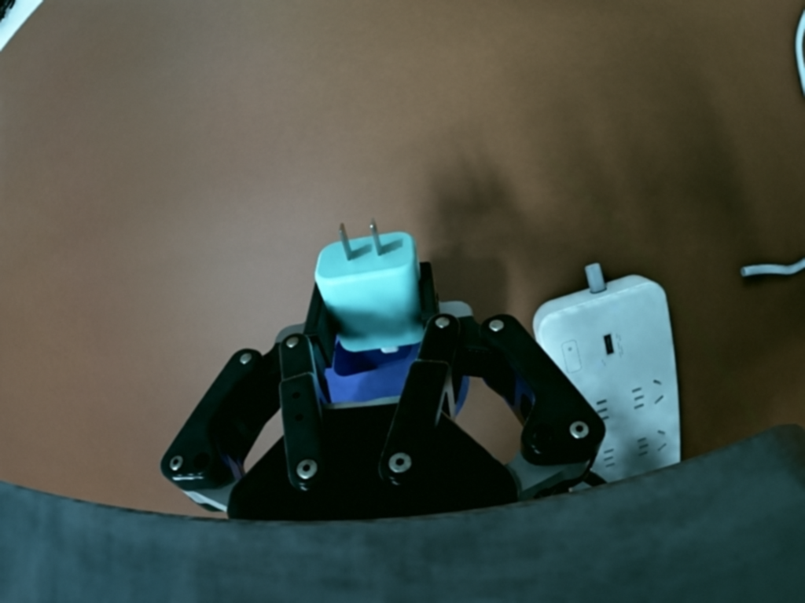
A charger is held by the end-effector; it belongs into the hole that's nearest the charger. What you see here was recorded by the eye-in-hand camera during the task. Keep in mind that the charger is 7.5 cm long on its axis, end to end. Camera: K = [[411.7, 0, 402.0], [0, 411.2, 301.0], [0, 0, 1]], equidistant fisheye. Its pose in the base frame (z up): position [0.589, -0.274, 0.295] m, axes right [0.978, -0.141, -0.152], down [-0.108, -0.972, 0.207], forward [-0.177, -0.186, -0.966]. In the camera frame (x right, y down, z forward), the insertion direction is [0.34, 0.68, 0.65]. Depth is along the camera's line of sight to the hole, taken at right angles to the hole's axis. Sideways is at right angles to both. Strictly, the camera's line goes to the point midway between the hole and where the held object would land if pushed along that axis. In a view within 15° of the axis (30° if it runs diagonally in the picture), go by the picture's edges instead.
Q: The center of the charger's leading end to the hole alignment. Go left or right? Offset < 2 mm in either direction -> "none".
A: left
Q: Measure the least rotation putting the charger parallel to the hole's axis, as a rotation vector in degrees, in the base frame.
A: [2, -5, 9]
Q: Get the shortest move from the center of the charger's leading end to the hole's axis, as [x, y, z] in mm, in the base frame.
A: [-11.9, 1.4, -5.5]
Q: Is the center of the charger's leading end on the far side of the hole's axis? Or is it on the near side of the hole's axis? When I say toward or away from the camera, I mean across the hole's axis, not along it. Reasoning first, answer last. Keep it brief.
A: Leading end at (391, 349), hole at (371, 347)
Gap along the axis ≈ 1.4 mm
Pushed straight in, it lands at (392, 351)
Its miss has a component of 14.3 px to the near side
Scale that way ≈ 1.35 px/mm
Offset = 14.3 / 1.35 = 10.6 mm
Answer: near side
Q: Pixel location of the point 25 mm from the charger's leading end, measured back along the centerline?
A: (381, 314)
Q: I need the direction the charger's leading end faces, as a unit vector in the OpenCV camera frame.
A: [0.16, 0.74, 0.66]
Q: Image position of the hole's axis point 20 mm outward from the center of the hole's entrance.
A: (355, 322)
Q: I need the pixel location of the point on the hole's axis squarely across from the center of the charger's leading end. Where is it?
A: (370, 345)
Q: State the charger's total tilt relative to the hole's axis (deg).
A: 11
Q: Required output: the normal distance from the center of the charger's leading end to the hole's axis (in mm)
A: 13.2
